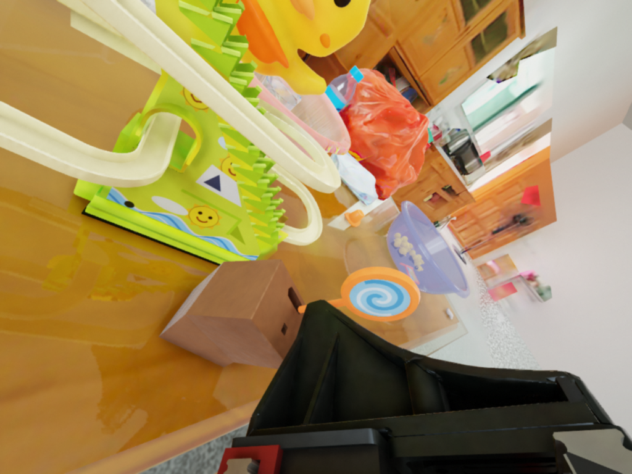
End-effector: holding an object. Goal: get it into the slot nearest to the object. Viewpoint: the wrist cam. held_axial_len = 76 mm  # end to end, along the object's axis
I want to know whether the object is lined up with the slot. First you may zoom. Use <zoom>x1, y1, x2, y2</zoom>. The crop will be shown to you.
<zoom>270, 210, 480, 420</zoom>
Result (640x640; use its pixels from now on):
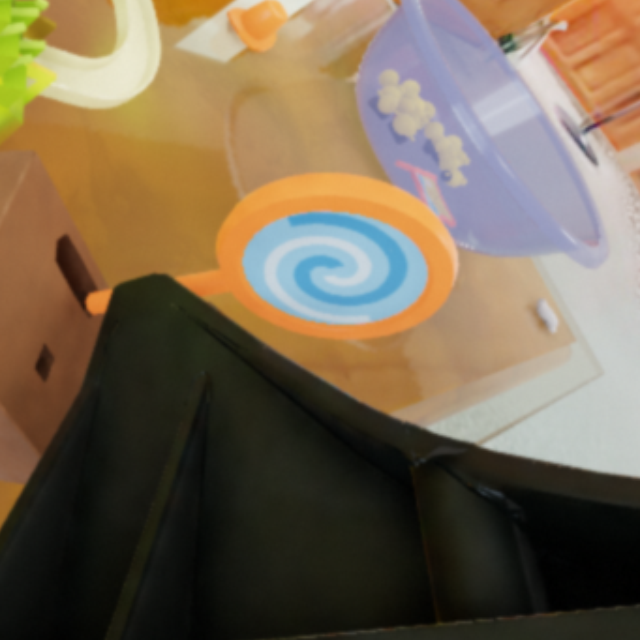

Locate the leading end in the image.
(88, 304)

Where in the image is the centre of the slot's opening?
(78, 276)

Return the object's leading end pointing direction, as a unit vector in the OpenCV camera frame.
[-0.85, 0.27, 0.44]

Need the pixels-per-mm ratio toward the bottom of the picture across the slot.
4.8

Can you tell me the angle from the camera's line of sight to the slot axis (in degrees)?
62°

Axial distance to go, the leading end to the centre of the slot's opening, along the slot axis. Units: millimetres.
2.7 mm

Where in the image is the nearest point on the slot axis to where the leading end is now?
(89, 277)

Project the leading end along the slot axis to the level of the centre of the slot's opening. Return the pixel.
(77, 303)

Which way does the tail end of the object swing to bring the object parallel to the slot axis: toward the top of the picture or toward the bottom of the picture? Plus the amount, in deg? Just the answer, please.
Down, 10°

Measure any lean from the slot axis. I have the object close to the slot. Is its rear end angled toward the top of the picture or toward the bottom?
Top

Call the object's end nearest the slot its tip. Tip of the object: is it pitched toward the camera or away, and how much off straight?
Away, 7°

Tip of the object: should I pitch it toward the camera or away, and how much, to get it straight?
Toward, 7°
